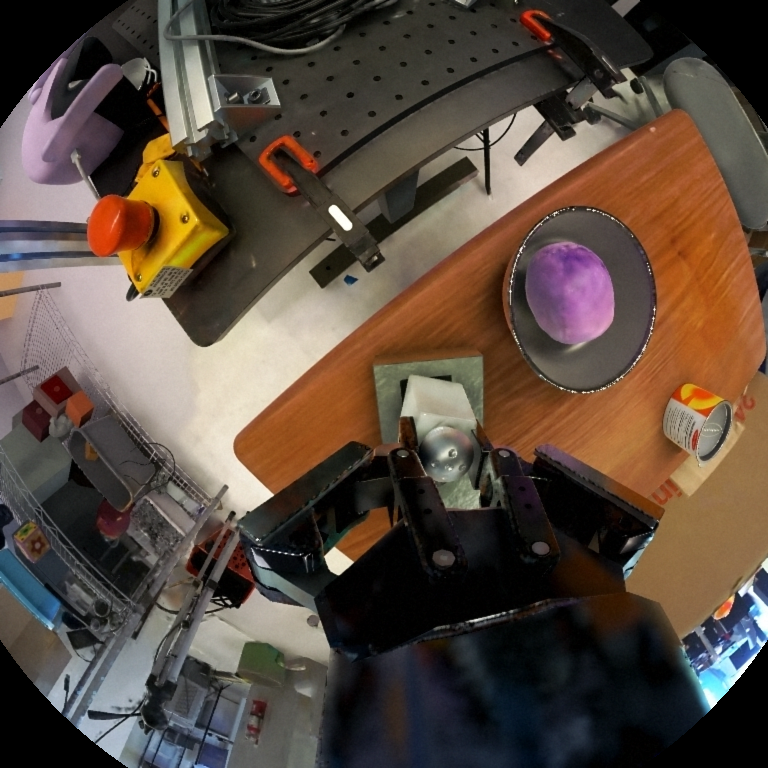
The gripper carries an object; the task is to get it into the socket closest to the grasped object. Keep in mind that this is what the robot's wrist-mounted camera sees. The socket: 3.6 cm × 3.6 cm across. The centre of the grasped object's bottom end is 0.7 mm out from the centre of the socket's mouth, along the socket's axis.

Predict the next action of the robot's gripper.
Roll the object 16° counterclockwise, as seen from its rear end. Then guide it straight in.
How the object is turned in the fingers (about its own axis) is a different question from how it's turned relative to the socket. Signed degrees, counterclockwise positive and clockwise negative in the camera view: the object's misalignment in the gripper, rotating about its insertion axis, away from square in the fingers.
-9°
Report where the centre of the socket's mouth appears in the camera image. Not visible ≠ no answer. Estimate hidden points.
(429, 403)
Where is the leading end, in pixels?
(430, 404)
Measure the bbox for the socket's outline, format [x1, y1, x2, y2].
[399, 374, 457, 430]
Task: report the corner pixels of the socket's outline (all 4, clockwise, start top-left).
(399, 379), (455, 374), (457, 425), (404, 430)
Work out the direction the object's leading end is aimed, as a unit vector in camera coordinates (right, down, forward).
[0.03, -0.28, 0.96]
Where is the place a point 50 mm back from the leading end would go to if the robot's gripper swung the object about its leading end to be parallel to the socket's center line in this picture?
(440, 440)
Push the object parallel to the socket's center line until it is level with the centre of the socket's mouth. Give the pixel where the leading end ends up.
(430, 403)
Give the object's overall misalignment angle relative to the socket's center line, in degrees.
1°
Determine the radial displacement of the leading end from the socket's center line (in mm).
0.5 mm
